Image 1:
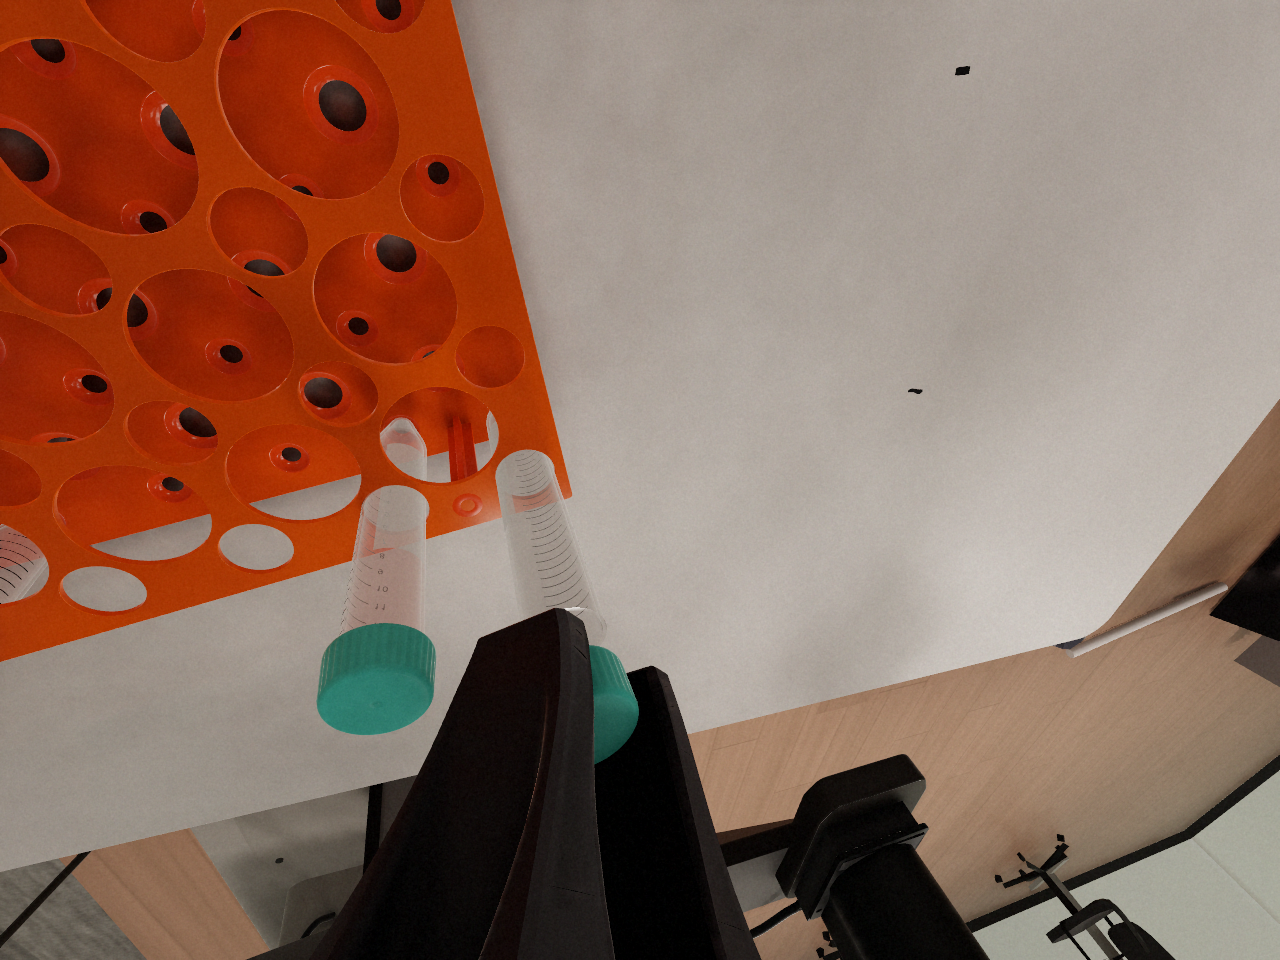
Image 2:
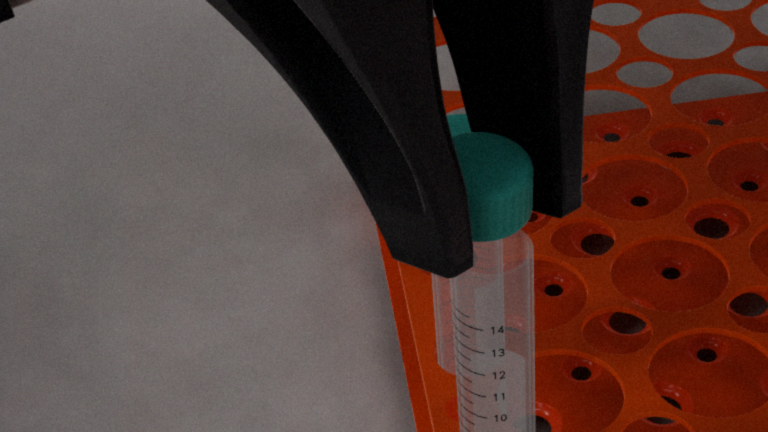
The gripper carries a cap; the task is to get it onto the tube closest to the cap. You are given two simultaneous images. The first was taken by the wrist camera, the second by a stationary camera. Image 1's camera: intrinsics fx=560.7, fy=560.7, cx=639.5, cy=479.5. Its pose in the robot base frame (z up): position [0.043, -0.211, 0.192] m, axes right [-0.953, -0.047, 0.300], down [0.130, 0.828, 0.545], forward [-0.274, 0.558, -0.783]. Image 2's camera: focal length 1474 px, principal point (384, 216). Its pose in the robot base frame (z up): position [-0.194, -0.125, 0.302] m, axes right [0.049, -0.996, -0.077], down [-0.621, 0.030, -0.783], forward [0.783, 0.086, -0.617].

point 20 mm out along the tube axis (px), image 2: (487, 167)
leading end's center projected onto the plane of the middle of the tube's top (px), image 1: (560, 646)
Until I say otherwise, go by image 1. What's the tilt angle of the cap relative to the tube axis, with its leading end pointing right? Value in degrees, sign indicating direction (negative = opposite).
-5
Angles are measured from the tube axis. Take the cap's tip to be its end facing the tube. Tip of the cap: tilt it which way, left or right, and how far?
5° to the right
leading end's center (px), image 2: (477, 205)
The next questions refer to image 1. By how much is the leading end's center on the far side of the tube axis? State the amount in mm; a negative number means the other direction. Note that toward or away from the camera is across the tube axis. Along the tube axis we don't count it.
2.0
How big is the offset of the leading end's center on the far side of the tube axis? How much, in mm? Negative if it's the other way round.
2.0
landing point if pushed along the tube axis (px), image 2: (479, 244)
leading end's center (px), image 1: (570, 687)
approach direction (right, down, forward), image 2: [0.08, 0.78, 0.62]
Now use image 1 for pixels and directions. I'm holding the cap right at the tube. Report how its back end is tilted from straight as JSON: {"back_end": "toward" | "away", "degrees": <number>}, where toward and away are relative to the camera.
{"back_end": "toward", "degrees": 4}
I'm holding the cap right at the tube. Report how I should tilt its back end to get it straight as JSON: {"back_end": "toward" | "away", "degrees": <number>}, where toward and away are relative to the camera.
{"back_end": "away", "degrees": 4}
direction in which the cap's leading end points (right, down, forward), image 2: [-0.01, 0.74, 0.68]
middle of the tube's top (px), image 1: (566, 637)
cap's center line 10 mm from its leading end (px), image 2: (480, 165)
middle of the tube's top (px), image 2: (490, 248)
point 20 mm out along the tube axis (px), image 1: (589, 725)
